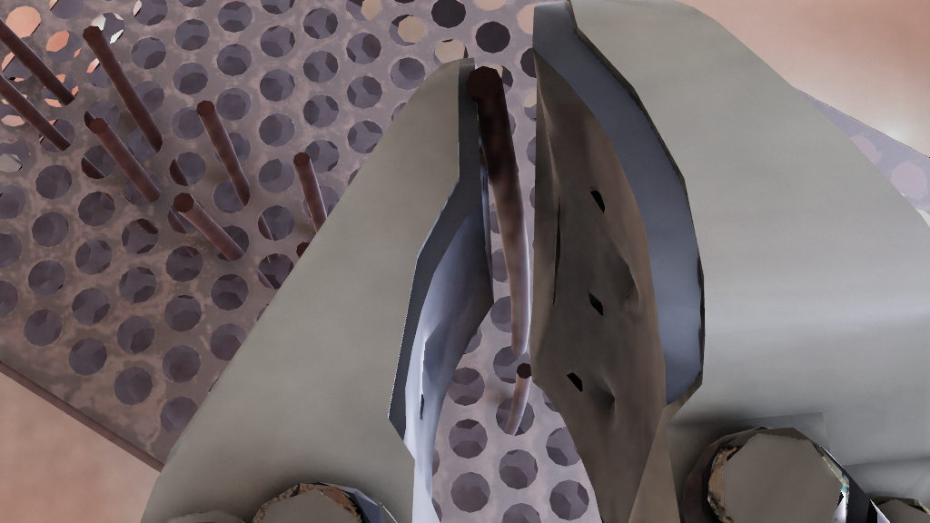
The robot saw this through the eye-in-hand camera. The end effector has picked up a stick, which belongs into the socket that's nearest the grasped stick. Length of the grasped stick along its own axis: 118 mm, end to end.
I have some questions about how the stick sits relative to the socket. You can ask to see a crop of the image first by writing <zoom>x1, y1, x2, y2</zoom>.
<zoom>450, 310, 570, 430</zoom>
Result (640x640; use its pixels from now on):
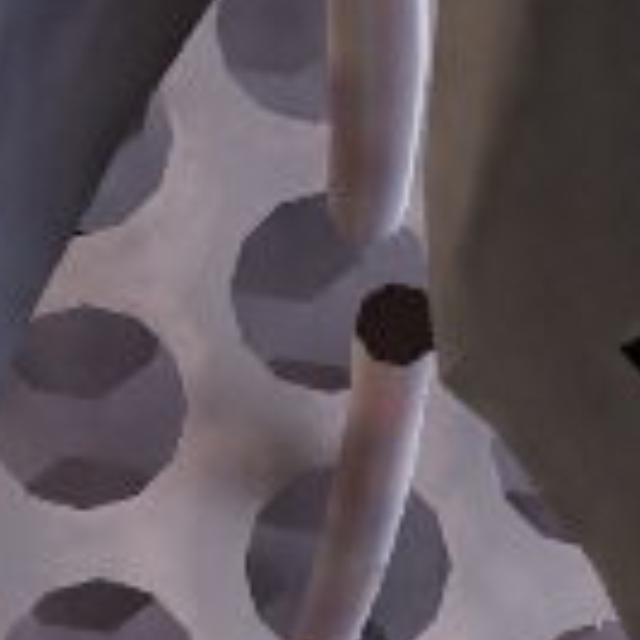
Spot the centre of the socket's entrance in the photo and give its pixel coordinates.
(331, 291)
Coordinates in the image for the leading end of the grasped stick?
(367, 206)
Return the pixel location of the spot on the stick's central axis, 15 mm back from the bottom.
(356, 120)
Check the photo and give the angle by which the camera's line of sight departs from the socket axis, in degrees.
10°
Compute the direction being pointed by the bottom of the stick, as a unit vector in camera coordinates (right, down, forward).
[0.07, 0.27, 0.96]
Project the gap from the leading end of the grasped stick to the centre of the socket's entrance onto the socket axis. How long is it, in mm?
Can't tell exactly from nearly end-on: about 16 to 39 mm. A side view would help.
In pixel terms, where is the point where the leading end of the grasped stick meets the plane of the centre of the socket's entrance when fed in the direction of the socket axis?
(346, 298)
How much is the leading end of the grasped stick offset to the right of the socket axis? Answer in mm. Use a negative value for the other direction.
0.6
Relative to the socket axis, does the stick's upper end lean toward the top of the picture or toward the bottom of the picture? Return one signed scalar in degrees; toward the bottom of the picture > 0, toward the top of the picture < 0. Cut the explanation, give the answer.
0
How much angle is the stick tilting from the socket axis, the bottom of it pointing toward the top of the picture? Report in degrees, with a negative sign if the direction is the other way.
0
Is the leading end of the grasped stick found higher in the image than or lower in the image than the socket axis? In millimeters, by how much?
lower, 0.3 mm
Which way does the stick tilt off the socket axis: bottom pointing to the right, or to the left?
right
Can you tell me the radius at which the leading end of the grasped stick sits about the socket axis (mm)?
0.7 mm
